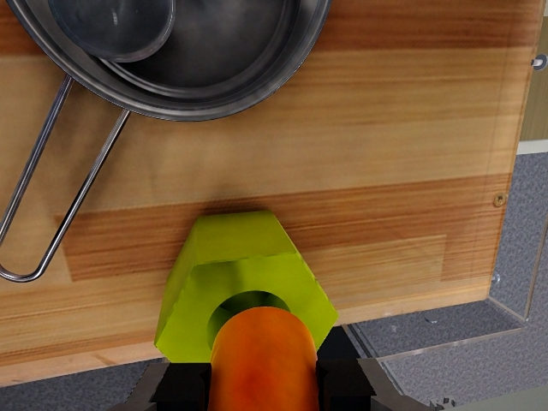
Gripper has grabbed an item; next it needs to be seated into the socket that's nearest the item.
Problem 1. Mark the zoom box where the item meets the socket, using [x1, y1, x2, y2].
[160, 141, 430, 411]
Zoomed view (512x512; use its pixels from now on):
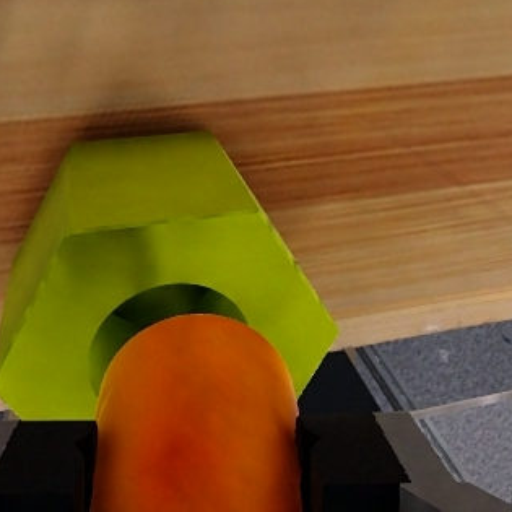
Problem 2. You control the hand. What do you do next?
Tilt the item's tail end 8° right and 8° away from the camera, pivoting on its leading end. Move the item 3 mm left and 6 mm away from the camera. Then guide it straight in.
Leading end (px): [199, 404]
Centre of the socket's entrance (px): [173, 359]
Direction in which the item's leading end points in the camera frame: [-0.04, -0.20, 0.98]
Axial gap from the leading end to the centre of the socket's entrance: 19 mm
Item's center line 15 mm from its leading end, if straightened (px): [218, 485]
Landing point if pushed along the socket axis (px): [181, 330]
